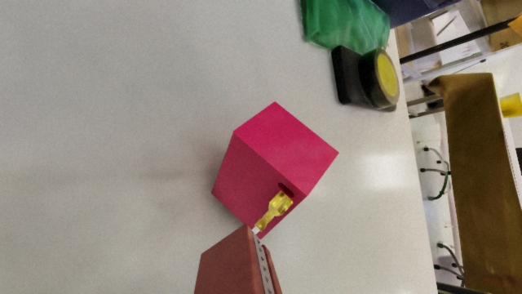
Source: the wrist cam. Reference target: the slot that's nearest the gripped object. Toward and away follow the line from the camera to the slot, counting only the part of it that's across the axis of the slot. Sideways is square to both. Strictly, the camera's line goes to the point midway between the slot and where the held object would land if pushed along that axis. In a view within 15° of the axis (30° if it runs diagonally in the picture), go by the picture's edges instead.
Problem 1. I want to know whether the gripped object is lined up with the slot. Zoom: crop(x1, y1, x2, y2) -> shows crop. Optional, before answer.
crop(230, 160, 330, 260)
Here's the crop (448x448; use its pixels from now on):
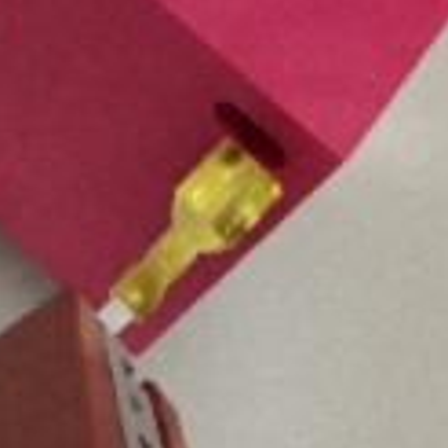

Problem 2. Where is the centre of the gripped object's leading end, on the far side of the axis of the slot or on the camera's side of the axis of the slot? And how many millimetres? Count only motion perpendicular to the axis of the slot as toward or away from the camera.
0.1 mm to the far side

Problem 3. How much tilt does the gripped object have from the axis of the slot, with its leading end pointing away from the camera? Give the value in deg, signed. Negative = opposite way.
-10

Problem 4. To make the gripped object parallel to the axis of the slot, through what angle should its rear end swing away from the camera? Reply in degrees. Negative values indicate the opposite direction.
-10

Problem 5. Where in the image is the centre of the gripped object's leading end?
(256, 161)

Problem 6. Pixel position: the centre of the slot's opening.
(249, 134)

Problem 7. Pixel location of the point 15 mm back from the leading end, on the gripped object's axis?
(154, 282)

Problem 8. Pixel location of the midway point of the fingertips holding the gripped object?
(26, 424)

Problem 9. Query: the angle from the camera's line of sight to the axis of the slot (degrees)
54

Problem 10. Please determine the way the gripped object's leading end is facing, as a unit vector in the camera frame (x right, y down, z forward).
[0.64, -0.60, 0.48]

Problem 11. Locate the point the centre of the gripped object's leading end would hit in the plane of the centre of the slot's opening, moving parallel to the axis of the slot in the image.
(265, 149)
